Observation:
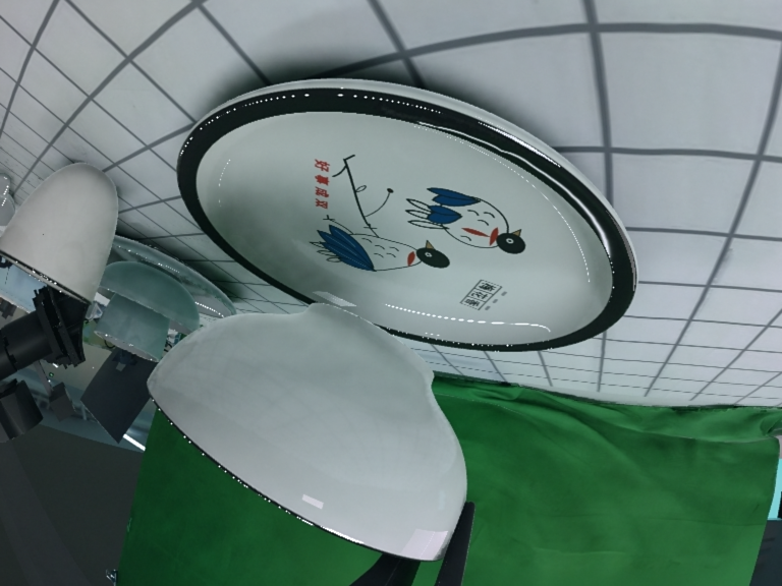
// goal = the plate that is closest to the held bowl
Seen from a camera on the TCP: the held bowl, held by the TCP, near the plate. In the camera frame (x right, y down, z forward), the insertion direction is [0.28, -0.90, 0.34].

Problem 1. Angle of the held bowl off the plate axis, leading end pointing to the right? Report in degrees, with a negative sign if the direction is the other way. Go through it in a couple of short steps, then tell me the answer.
Leading end at (370, 343)
50 mm back along its center line: (297, 465)
If it were straight, that would be at (328, 478)
The difference has a component of 33.7 px to the left
At about 2.97 px/mm, that's 33.7 / 2.97 = 11.3 mm
Its rear end leans asin(11.3 / 50) = 13° that way, so its leading end points to the right
So: 13

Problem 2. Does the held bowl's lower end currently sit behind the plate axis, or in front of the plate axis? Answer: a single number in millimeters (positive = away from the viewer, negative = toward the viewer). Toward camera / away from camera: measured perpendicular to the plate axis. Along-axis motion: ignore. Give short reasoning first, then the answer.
Leading end at (370, 343), plate at (390, 276)
Gap along the axis ≈ 32.0 mm
Pushed straight in, it lands at (395, 264)
Its miss has a component of 12.9 px toward the viewer
Scale that way ≈ 0.99 px/mm
Offset = 12.9 / 0.99 = 13.0 mm
So: -13.0

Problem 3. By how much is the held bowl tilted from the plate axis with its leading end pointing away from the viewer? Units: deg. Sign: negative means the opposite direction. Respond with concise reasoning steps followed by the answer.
If it were straight, the held bowl would be seen about 78° from end-on
It's seen about 77° from end-on
Its rear end leans 78 - 77 = 1° toward the viewer, so its leading end points away from the viewer
So: 1

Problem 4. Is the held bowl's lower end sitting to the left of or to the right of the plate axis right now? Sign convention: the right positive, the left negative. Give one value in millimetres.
0.4

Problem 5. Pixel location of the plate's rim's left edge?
(198, 217)

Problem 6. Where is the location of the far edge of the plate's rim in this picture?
(374, 328)

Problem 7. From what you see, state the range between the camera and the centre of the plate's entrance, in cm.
16.6 cm
